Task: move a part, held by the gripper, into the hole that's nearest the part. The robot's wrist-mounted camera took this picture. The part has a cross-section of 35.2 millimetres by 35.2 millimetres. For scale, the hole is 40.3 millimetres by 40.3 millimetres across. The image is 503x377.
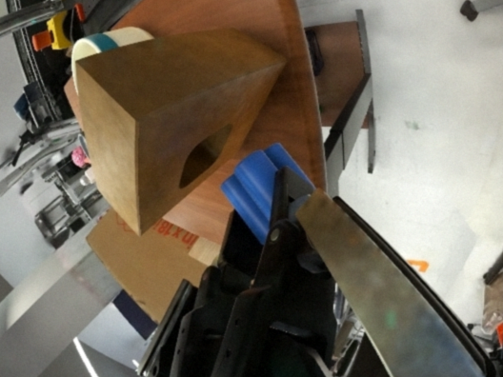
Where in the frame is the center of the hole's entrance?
(205,156)

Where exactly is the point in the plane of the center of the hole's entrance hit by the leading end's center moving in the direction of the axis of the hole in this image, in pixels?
(219,141)

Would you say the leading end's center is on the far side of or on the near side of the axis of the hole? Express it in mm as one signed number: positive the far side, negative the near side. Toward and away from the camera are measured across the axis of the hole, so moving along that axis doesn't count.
2

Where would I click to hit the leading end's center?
(249,165)

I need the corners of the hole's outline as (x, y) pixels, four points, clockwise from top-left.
(188,150), (237,118), (217,161), (176,194)

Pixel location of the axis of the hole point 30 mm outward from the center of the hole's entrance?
(245,190)

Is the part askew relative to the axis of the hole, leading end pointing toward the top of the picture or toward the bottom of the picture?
up

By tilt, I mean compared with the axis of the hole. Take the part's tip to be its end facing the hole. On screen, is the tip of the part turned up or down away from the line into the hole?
up

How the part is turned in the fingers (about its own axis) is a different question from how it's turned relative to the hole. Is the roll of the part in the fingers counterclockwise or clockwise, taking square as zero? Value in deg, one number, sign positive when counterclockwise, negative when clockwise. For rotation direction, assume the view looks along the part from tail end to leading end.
10

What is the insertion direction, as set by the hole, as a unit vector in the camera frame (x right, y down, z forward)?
[-0.77, -0.63, 0.13]

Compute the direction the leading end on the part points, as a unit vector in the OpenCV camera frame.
[-0.59, -0.78, 0.22]

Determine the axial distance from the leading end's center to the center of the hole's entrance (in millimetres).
23 mm

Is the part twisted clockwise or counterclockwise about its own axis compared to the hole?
clockwise

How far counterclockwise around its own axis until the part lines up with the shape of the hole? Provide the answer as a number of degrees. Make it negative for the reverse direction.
5

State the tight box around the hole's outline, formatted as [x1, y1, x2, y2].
[176, 118, 237, 194]

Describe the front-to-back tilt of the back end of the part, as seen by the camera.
Leaning toward the camera

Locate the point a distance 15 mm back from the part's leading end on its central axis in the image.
(266,186)

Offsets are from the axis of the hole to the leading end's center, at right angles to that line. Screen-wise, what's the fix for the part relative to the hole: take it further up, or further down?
Take it further down on the screen.
